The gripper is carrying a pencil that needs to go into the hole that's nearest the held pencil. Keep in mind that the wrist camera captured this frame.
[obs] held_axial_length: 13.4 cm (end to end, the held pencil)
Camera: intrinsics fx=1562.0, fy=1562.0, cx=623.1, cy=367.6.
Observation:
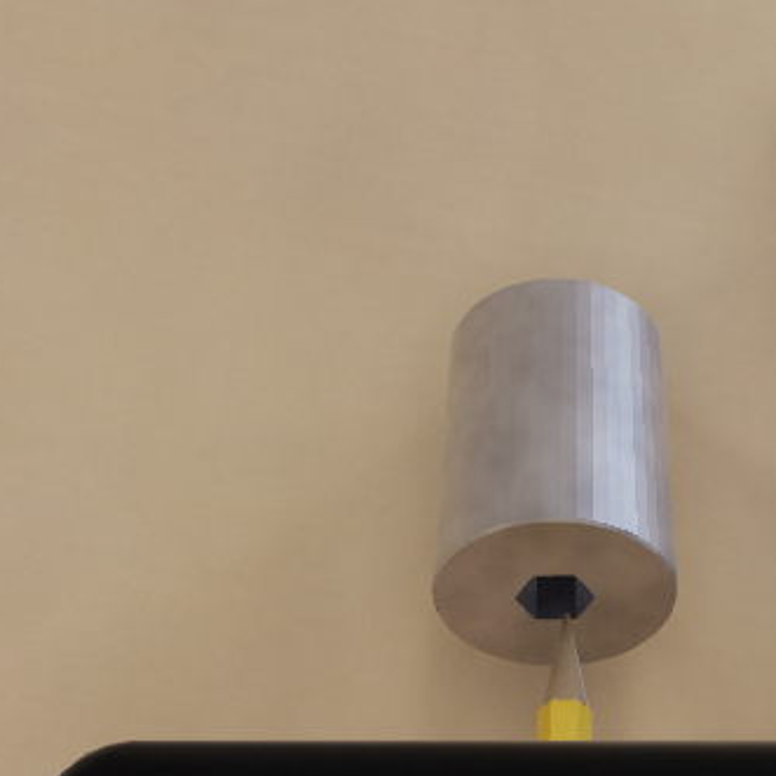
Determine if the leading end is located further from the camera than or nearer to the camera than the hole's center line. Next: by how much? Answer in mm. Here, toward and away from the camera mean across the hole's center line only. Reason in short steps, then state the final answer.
Leading end at (566, 614), hole at (555, 597)
Gap along the axis ≈ 3.4 mm
Pushed straight in, it lands at (566, 596)
Its miss has a component of 1.4 px nearer to the camera
Scale that way ≈ 3.92 px/mm
Offset = 1.4 / 3.92 = 0.4 mm
Final answer: 0.4 mm nearer
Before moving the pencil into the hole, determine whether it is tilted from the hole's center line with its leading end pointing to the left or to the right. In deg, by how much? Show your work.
Leading end at (566, 614)
10 mm back along its center line: (565, 673)
If it were straight, that would be at (566, 670)
The difference has a component of 0.8 px to the left
At about 6.81 px/mm, that's 0.8 / 6.81 = 0.1 mm
Its back end leans asin(0.1 / 10) = 1° that way, so its leading end points to the right
Final answer: 1° right
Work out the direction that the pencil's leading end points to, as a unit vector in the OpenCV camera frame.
[-0.01, -0.77, 0.64]
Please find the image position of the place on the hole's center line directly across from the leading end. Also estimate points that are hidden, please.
(555, 615)
